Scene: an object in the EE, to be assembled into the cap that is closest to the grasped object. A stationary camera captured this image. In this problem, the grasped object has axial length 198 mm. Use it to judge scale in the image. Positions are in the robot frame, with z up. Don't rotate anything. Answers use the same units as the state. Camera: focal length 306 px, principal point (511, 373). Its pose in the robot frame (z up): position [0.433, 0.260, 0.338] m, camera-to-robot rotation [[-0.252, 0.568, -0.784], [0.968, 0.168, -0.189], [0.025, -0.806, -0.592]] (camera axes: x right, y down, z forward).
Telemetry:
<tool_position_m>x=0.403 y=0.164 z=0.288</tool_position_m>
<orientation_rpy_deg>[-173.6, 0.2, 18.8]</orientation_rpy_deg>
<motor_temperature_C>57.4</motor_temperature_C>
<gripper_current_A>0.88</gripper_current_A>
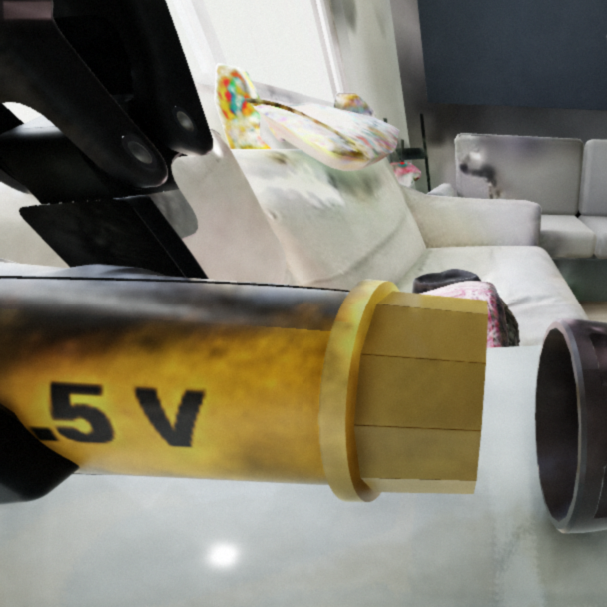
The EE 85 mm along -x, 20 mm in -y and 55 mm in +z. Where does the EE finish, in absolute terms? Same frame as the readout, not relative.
x=0.318 y=0.144 z=0.343
